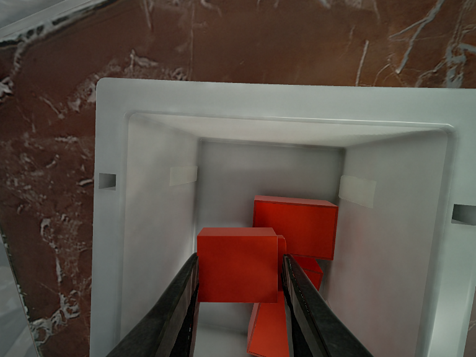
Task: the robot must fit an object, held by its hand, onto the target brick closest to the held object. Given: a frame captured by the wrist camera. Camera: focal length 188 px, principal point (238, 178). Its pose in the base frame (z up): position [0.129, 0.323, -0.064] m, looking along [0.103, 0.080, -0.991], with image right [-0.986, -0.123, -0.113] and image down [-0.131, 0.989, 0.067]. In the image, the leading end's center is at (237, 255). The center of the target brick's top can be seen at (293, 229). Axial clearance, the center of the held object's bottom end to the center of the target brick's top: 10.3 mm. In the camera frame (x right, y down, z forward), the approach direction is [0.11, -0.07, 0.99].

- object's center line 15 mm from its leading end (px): (237, 268)
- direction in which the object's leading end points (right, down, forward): [0.03, -0.01, 1.00]
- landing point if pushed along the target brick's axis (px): (239, 247)

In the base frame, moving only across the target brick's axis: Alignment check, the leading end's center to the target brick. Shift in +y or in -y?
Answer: -y

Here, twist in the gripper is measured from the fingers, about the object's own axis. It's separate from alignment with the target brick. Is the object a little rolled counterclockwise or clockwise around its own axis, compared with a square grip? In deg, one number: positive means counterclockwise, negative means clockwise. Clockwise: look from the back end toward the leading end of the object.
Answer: -1

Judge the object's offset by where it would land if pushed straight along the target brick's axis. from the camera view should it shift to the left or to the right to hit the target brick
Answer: to the right

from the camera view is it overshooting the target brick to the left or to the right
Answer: to the left

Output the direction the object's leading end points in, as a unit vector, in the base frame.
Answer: [0.08, 0.07, -0.99]

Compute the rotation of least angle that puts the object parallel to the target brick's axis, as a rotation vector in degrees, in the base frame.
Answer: [-4, 5, 0]

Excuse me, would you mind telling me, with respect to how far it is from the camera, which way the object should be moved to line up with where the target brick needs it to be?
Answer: Nearer the camera

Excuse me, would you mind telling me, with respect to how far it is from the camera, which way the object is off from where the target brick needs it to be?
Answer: Too far from the camera

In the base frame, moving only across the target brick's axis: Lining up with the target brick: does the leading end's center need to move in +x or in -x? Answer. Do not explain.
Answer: -x

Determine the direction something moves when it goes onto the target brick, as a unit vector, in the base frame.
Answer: [0.00, 0.00, -1.00]

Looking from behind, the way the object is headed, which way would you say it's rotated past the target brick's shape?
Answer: Counterclockwise.

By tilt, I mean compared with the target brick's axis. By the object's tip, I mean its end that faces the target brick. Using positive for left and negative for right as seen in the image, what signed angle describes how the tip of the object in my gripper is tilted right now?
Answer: 5°

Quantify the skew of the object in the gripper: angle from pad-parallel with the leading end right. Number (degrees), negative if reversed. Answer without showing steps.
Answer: 0
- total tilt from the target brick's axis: 6 degrees
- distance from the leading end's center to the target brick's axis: 33.9 mm
